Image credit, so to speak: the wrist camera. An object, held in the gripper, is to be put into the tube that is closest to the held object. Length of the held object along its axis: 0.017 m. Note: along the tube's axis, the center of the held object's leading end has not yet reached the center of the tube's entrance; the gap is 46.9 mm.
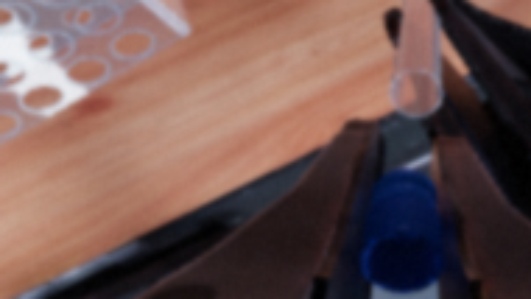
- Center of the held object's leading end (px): [404, 188]
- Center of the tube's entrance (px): [415, 93]
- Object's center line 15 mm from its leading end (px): [402, 255]
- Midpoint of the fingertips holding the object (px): [405, 123]
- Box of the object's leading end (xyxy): [372, 163, 436, 212]
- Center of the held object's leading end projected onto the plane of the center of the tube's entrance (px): [412, 80]
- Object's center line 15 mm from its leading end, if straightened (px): [400, 241]
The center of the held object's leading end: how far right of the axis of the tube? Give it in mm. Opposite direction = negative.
-1
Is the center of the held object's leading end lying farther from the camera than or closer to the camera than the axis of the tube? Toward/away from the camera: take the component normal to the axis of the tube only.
Closer
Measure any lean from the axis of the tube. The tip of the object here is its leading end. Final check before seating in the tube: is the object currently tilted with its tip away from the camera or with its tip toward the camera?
It is tilted with its tip 10° toward the camera.
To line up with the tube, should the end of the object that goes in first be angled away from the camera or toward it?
away
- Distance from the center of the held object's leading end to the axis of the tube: 3 mm
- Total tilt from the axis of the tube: 10 degrees
